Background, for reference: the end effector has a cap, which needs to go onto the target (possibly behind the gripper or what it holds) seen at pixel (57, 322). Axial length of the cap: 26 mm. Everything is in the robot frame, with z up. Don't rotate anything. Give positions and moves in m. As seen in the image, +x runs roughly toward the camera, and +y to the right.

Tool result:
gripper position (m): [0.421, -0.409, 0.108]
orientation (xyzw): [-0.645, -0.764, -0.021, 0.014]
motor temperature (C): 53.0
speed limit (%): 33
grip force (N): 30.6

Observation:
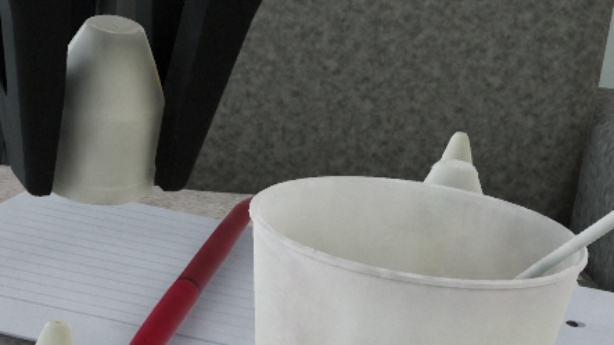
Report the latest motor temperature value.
53.0 C
